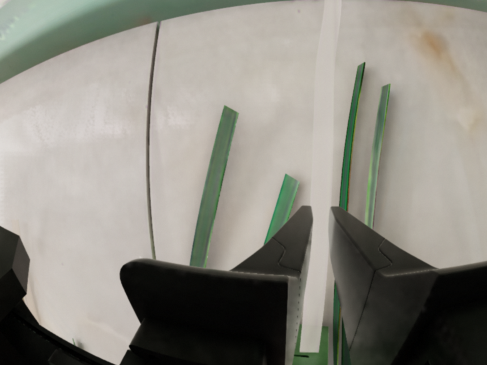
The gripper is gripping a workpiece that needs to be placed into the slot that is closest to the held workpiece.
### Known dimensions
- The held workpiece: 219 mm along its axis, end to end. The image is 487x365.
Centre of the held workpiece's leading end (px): (309, 352)
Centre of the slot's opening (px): (297, 355)
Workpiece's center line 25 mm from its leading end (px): (314, 308)
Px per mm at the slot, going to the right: 2.2
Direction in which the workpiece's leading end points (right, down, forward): [-0.08, 0.99, -0.13]
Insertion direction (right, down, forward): [-0.07, 0.99, -0.16]
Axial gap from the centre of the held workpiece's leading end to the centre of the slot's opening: 1 mm
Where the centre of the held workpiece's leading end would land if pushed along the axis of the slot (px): (308, 353)
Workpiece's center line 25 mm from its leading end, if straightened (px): (314, 307)
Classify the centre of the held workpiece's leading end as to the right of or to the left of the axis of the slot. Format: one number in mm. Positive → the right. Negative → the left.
5
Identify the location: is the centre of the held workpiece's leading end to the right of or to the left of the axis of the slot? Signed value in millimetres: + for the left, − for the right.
-5
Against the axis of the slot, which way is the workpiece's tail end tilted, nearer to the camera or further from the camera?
Nearer
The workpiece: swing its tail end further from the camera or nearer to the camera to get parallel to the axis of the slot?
Further
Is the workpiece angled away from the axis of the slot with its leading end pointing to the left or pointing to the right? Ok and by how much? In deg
Left, 1°
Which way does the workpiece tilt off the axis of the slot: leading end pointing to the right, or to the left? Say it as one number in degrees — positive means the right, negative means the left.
-1
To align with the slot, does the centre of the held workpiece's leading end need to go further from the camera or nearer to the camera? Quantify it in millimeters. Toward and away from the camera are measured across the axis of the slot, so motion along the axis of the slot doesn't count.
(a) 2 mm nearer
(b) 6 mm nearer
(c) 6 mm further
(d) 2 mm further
a
